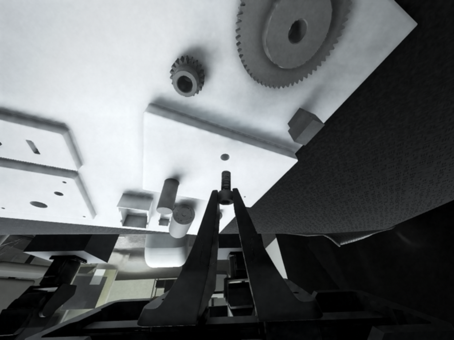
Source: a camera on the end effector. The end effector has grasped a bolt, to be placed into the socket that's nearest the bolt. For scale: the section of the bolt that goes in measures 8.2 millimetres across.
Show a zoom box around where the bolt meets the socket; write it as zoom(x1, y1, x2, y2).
zoom(170, 140, 270, 240)
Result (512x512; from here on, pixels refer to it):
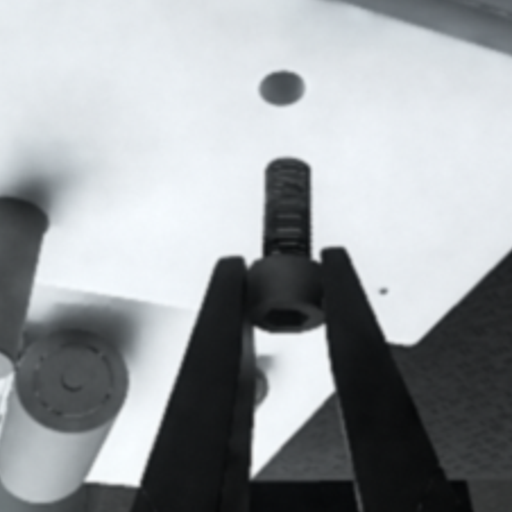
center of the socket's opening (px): [282, 89]
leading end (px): [288, 169]
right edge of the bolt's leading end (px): [311, 168]
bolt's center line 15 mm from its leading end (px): [287, 243]
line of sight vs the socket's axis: 42°
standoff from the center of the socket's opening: 21.0 mm
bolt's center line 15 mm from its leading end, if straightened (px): [292, 237]
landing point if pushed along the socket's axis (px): [283, 88]
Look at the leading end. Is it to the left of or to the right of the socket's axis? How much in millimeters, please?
right, 0.1 mm
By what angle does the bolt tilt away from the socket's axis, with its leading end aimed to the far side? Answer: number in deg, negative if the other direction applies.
-7
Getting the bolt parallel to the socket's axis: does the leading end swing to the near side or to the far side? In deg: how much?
far side, 7°
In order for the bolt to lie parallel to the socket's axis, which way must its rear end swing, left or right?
right
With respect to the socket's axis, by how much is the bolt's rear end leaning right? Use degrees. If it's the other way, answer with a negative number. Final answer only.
-4
